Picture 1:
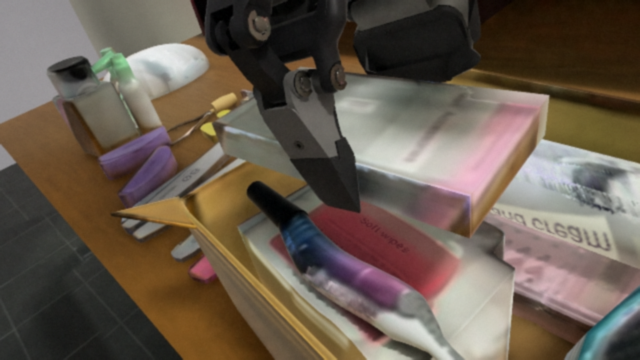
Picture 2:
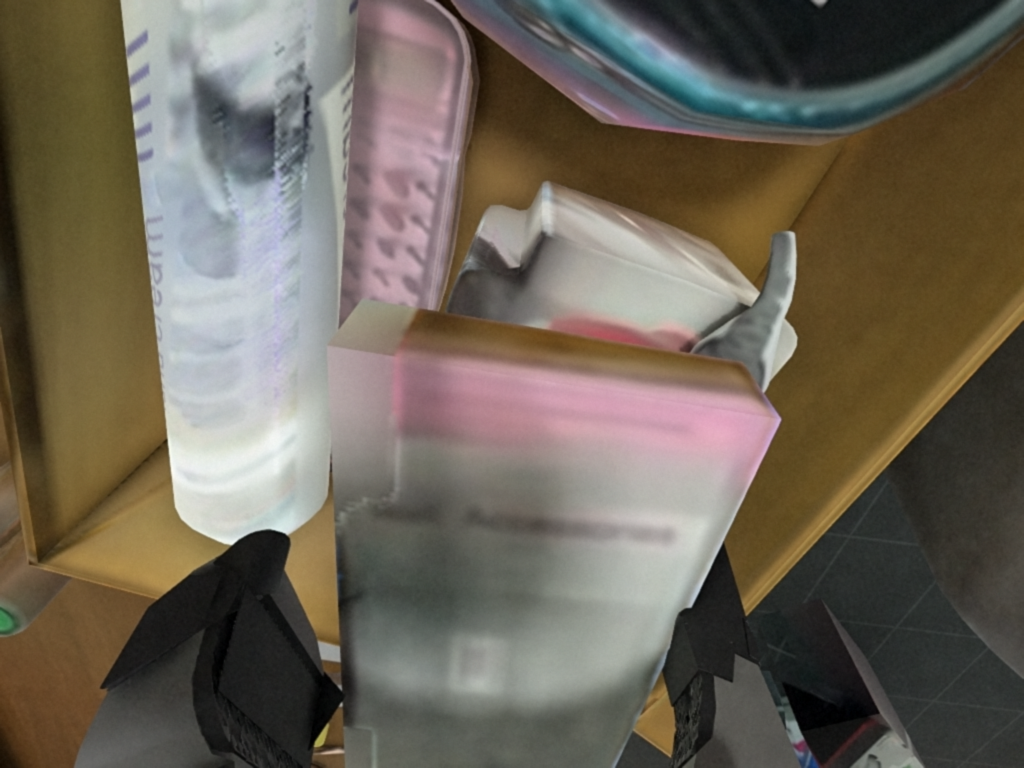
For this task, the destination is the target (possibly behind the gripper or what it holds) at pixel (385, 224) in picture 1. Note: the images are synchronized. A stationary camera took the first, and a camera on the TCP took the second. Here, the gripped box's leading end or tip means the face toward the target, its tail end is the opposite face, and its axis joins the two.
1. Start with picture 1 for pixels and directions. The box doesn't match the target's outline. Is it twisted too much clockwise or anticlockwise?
anticlockwise
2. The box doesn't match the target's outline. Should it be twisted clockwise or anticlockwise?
clockwise
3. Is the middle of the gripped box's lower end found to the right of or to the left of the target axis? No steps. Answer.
Left
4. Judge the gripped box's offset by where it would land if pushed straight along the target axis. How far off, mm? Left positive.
3.5 mm
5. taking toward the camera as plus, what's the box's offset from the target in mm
-1.8 mm
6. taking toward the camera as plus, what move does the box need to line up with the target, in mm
+1.8 mm
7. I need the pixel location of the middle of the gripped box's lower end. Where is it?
(365, 145)
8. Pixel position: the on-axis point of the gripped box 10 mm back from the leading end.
(362, 127)
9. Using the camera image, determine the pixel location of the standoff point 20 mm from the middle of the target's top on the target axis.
(381, 196)
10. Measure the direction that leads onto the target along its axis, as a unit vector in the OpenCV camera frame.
[0.21, 0.79, 0.58]
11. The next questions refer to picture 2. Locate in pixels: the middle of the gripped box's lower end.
(504, 583)
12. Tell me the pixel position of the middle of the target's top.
(513, 444)
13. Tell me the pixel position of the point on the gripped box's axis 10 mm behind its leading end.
(501, 618)
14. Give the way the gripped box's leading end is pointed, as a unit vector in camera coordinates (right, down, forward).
[0.04, -0.51, 0.86]
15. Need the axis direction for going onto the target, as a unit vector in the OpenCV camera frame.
[0.05, -0.50, 0.86]
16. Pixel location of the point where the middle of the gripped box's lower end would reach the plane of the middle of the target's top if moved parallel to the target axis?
(514, 454)
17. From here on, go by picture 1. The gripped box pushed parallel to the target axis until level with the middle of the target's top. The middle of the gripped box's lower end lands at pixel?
(379, 223)
